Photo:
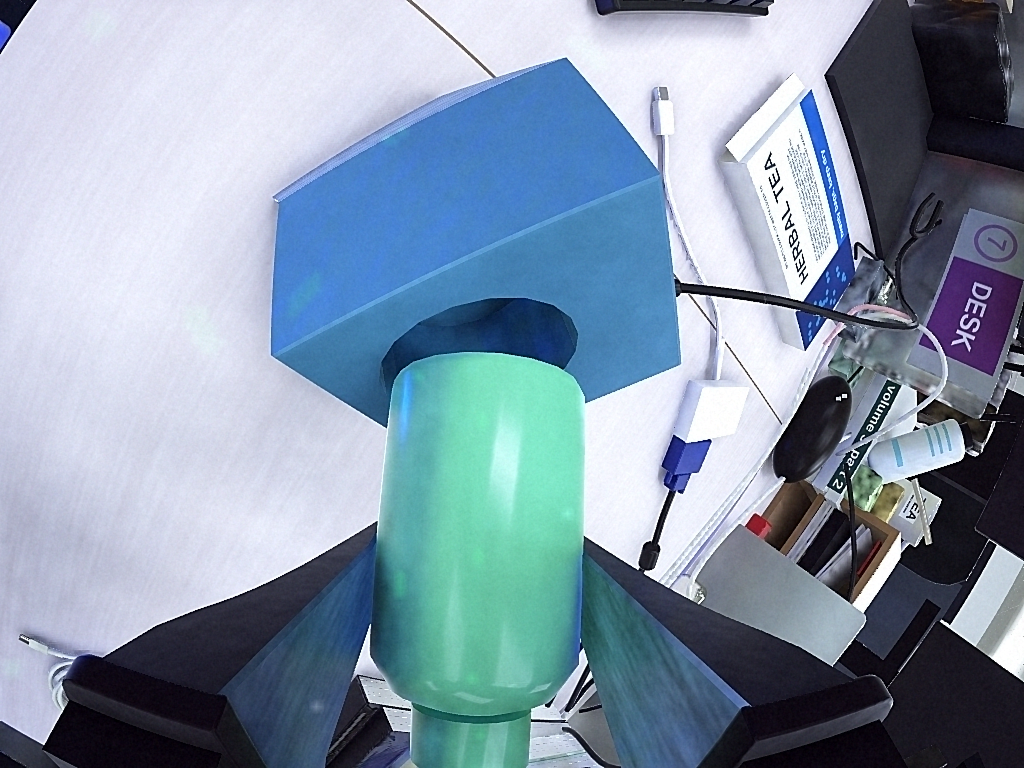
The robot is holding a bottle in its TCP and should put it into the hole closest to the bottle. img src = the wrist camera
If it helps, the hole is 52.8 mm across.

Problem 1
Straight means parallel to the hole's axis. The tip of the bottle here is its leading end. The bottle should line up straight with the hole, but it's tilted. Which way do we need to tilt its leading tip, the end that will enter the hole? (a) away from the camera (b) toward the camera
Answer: a

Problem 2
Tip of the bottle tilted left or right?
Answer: Right

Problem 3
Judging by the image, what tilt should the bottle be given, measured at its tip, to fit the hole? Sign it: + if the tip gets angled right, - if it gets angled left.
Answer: -18°

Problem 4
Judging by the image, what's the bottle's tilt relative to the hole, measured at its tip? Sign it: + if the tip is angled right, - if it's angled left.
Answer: 18°

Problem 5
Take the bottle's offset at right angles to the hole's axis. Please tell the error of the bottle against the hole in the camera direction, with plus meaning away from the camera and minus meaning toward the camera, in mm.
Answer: -2.6 mm

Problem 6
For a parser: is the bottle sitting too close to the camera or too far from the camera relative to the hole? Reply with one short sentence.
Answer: It is too close to the camera.
